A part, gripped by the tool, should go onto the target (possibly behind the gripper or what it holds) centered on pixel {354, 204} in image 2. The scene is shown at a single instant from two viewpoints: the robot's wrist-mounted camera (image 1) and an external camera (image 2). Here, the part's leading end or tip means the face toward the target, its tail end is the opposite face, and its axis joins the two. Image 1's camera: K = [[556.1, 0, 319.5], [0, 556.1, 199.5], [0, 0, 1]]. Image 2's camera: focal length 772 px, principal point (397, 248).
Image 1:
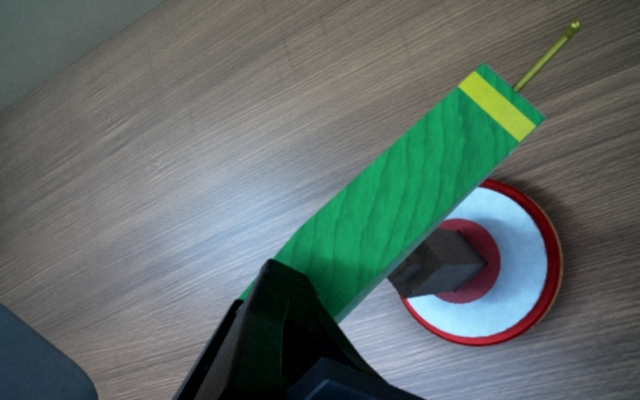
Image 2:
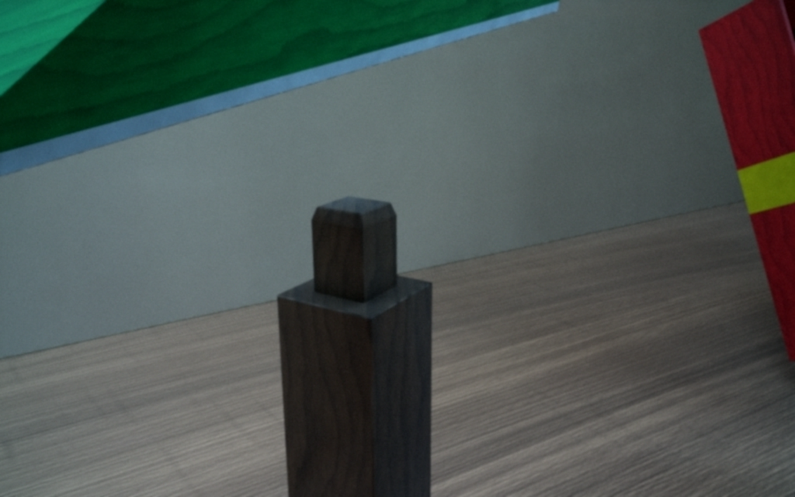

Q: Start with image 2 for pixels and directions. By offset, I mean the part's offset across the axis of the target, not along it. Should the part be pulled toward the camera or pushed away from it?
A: pushed
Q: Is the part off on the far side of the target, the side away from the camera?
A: No
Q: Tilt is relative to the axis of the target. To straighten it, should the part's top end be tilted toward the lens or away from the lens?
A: Away from the lens, 12 degrees.
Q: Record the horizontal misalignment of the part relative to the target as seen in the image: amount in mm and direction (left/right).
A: 1.5 mm left
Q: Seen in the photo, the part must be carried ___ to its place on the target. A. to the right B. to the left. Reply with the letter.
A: A
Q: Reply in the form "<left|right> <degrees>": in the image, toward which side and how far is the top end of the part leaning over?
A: right 6
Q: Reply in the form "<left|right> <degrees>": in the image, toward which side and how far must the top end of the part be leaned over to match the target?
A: left 6
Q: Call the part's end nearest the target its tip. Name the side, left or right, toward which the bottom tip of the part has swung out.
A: left
